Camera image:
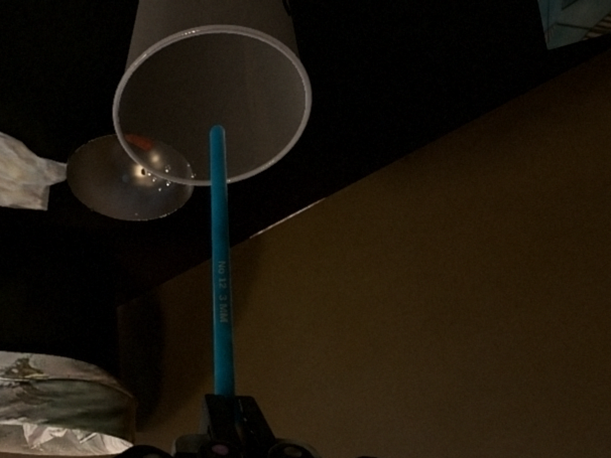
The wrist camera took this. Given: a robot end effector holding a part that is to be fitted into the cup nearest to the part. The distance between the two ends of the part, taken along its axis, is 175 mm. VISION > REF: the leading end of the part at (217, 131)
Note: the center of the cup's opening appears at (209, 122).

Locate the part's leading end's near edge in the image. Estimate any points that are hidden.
(217, 124)

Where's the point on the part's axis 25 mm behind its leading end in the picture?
(218, 164)

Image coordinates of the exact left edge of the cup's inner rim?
(118, 127)

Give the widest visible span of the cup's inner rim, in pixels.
189

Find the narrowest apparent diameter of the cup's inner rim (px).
148

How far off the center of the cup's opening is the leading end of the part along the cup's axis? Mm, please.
6 mm

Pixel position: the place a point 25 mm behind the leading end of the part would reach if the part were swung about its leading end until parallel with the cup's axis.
(217, 173)

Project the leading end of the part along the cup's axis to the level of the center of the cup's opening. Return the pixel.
(217, 121)

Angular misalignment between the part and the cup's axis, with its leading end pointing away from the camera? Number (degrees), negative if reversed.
+12

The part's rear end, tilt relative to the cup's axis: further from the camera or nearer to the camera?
nearer

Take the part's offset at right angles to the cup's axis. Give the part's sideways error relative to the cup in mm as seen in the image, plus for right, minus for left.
+4 mm

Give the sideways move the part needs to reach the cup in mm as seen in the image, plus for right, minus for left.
-4 mm

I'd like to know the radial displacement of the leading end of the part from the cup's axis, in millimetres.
4
